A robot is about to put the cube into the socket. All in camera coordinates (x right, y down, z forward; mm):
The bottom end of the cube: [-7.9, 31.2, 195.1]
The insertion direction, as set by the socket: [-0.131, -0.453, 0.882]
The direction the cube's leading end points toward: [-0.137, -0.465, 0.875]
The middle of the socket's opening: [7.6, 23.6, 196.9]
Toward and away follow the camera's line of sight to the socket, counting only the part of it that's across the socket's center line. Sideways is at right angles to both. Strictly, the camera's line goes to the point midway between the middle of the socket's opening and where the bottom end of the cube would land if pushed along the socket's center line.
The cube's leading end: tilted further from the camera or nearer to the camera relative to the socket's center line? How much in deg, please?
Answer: Nearer, 0.8°
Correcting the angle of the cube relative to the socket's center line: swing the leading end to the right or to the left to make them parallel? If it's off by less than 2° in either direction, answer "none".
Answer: none
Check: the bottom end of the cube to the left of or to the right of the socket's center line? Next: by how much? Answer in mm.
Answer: Left, 17 mm
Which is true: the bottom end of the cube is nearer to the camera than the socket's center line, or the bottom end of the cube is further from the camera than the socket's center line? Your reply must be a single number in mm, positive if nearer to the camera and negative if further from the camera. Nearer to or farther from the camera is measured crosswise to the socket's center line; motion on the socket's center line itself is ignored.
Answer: -3
